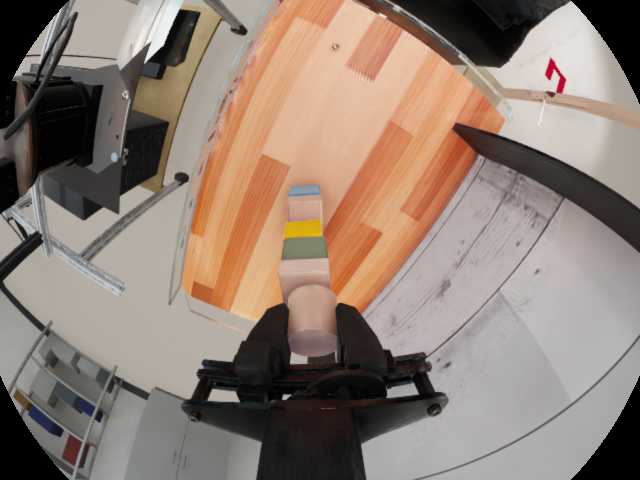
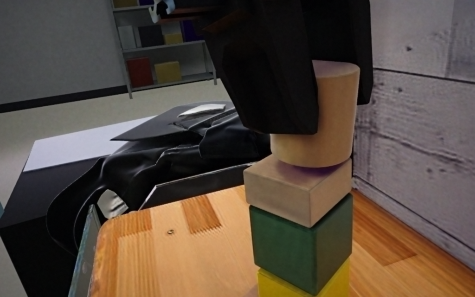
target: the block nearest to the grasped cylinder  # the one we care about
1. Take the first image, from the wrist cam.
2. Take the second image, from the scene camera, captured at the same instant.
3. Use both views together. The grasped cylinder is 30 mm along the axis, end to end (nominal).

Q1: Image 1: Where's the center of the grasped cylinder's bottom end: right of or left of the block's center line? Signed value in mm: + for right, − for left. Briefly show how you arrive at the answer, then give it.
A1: Leading end at [312, 301], block at [305, 292]
Gap along the axis ≈ 4.6 mm
Pushed straight on, it lands at [312, 295]
Its miss has a component of 7.1 px right
Scale that way ≈ 1.66 px/mm
Offset = 7.1 / 1.66 = 4.3 mm
=> 4.3
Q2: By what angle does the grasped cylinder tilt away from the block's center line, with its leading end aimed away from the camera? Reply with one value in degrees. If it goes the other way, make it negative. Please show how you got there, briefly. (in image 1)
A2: If it were straight, the grasped cylinder would be seen about 45° from end-on
It's seen about 49° from end-on
Its rear end leans 49 - 45 = 4° away from the camera, so its leading end points toward the camera
=> -4
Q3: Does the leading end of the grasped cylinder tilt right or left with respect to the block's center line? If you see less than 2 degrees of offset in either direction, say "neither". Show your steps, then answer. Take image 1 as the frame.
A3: Leading end at [312, 301]
30 mm back along its center line: [313, 344]
If it were straight, that would be at [313, 342]
The difference has a component of 0.3 px right
At about 1.97 px/mm, that's 0.3 / 1.97 = 0.2 mm
Its rear end leans asin(0.2 / 30) = 0° that way
=> neither
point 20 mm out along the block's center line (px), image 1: [304, 317]
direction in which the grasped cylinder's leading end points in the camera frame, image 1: [-0.03, -0.57, 0.82]
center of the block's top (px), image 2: [297, 163]
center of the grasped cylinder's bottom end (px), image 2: [310, 149]
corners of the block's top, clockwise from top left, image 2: [241, 169], [287, 143], [353, 156], [309, 190]
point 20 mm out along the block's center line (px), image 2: [294, 111]
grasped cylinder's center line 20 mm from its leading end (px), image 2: [312, 96]
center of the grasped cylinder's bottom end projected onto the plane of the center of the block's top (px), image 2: [310, 160]
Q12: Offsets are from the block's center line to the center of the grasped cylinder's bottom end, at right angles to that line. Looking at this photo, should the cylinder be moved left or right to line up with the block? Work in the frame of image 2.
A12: It should be moved left.
